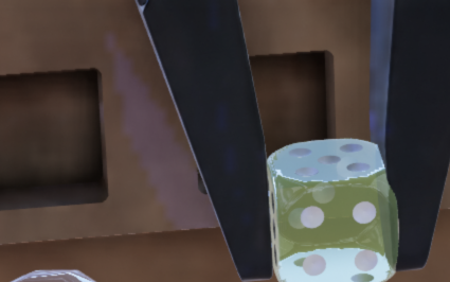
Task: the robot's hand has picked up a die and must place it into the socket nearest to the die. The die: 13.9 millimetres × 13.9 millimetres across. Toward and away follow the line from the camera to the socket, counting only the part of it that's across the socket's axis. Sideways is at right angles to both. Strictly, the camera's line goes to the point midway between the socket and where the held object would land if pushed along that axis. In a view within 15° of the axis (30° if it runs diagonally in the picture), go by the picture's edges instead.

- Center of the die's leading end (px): [323, 192]
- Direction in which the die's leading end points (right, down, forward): [-0.06, -0.42, 0.91]
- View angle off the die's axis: 24°
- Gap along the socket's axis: 35.1 mm
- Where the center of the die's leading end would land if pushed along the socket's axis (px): [284, 103]
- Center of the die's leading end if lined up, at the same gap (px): [303, 213]
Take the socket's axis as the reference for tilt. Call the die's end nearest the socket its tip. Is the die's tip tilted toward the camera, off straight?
Yes.
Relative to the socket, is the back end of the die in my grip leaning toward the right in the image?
No
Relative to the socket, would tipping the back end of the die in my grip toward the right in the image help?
Yes
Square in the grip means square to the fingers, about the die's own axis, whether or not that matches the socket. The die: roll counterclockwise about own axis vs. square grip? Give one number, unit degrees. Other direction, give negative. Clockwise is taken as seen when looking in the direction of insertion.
-1
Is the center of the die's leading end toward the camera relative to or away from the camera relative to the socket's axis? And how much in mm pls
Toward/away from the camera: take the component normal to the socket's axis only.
Toward, 1.4 mm
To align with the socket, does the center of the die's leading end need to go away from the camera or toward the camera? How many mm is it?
Away, 1.4 mm
